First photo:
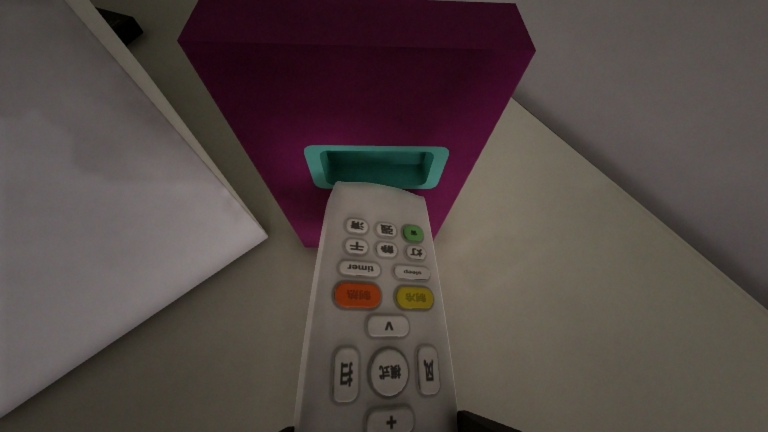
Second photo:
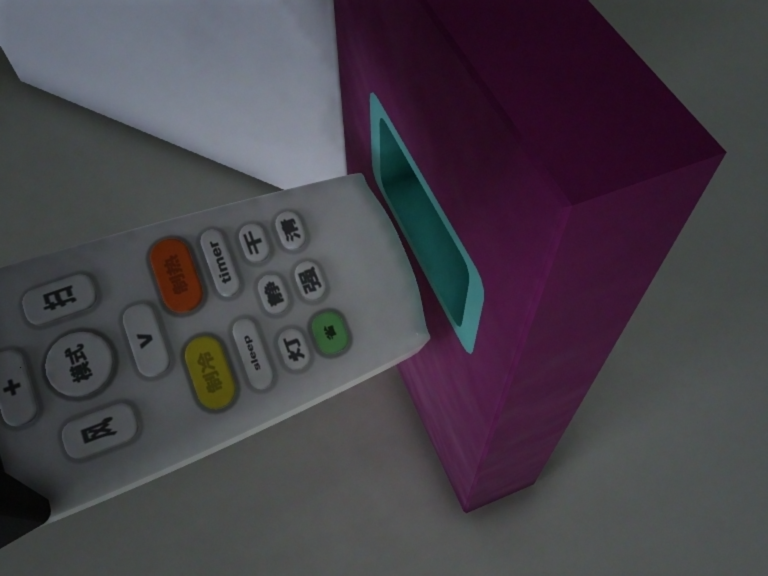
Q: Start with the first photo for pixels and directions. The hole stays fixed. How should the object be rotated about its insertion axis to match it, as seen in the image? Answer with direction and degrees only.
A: counterclockwise 19.1 degrees
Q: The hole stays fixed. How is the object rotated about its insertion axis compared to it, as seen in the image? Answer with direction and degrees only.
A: clockwise 19.1 degrees
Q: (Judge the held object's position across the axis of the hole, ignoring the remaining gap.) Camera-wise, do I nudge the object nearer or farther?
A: nearer
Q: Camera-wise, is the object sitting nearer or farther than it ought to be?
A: farther
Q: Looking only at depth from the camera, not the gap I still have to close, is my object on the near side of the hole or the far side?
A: It's on the far side.
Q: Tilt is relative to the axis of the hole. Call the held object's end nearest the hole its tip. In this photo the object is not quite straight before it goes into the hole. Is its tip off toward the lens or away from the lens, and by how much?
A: Toward the lens, 1.7°
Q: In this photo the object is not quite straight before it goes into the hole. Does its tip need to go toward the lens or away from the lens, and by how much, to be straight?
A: Away from the lens, 1.7°
